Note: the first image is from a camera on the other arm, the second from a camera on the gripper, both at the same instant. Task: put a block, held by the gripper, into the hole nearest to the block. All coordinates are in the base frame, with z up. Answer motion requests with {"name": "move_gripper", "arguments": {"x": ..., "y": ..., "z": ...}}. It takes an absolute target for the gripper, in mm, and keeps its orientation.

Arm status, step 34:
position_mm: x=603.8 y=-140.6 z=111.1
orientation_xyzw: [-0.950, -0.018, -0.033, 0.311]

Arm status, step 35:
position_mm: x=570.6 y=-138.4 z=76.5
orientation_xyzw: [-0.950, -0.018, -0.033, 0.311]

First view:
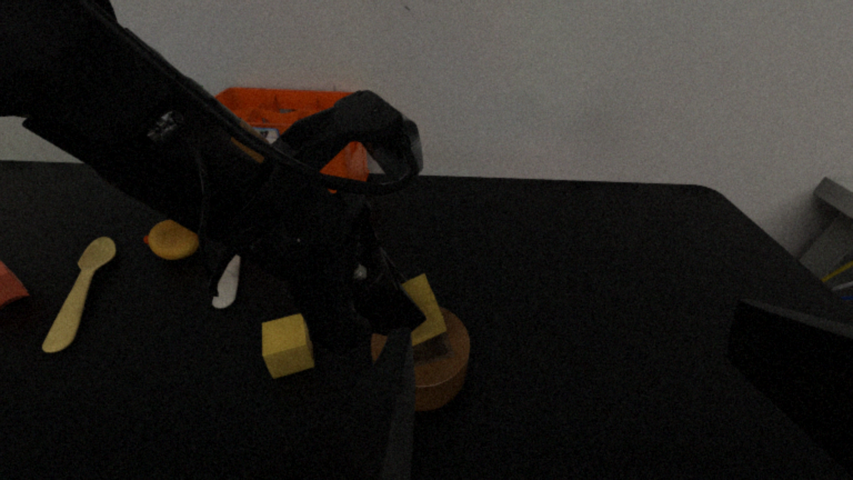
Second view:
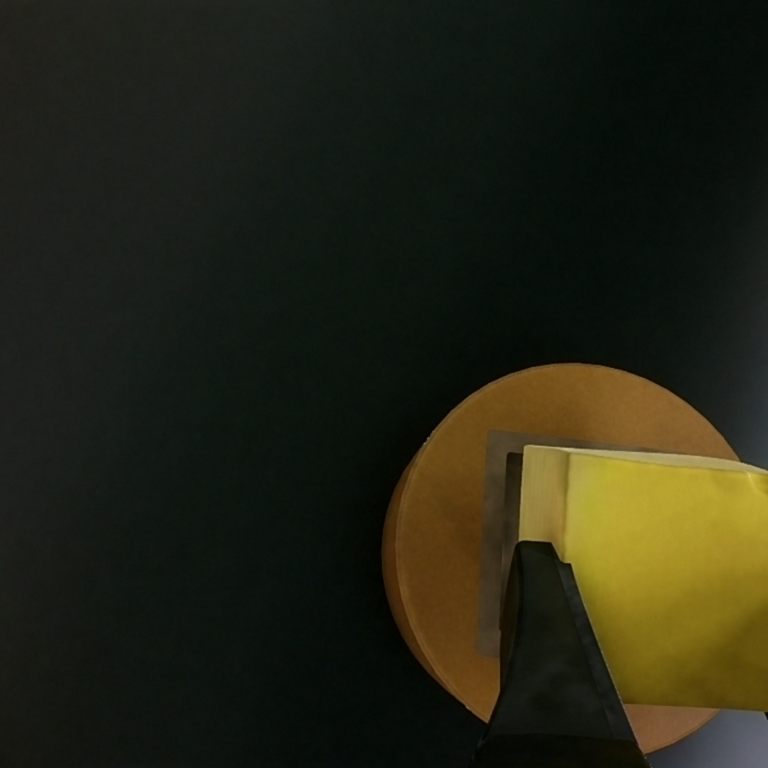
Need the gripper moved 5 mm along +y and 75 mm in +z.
{"name": "move_gripper", "arguments": {"x": 570.6, "y": -133.4, "z": 151.5}}
